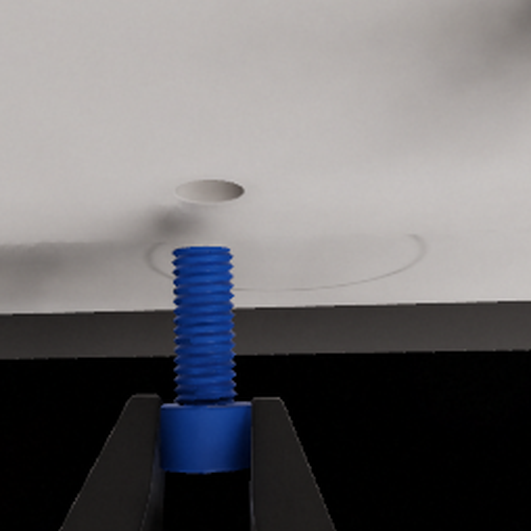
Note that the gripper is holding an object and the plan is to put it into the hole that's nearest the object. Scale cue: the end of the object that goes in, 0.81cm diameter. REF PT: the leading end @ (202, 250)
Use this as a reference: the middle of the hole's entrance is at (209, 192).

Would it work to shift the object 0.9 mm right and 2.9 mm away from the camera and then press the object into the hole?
No. That move goes the wrong way. Tilt the object's rear end 9.4° towards the camera, pivoting on its leading end. Shift the object 0.9 mm right and 2.9 mm towards the camera. Then slide it straight in.
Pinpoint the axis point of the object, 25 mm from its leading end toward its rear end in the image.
(206, 441)
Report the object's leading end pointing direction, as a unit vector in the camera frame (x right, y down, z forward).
[-0.02, -0.99, 0.10]
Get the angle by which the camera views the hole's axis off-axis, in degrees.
70.3°
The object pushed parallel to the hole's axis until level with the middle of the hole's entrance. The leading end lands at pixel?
(202, 200)
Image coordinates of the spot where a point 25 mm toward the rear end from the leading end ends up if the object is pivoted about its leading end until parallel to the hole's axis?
(204, 441)
